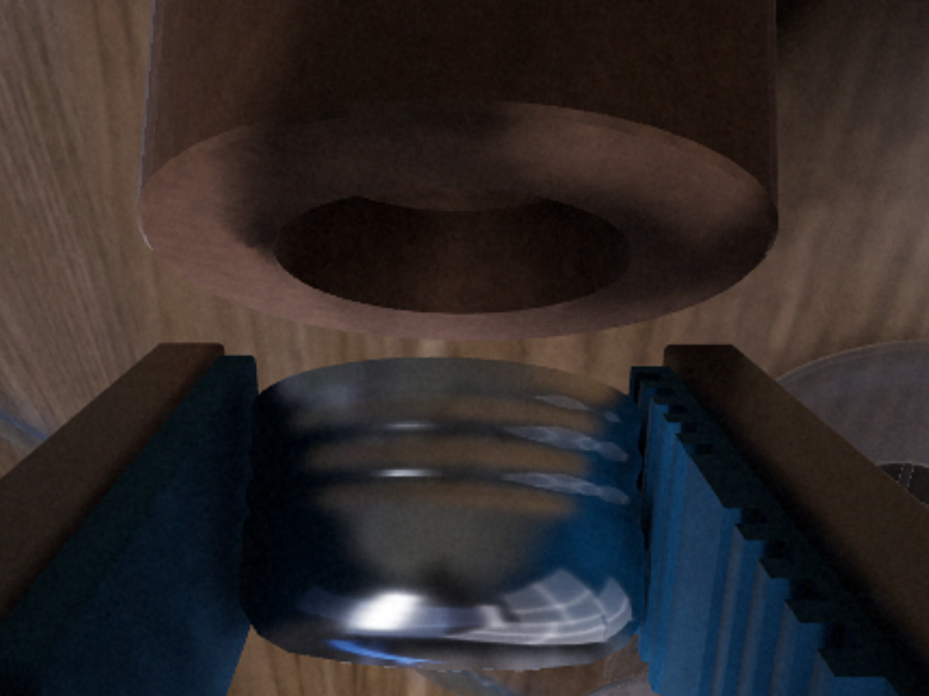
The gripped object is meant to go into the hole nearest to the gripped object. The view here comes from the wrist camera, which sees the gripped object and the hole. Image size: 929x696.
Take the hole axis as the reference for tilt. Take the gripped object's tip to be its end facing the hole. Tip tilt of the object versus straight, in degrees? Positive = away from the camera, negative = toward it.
+6°
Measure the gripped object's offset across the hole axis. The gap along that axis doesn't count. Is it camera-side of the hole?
Yes.
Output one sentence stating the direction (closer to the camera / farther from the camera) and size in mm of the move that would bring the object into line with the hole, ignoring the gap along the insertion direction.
Move it 9 mm farther from the camera.
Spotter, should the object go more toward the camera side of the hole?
No
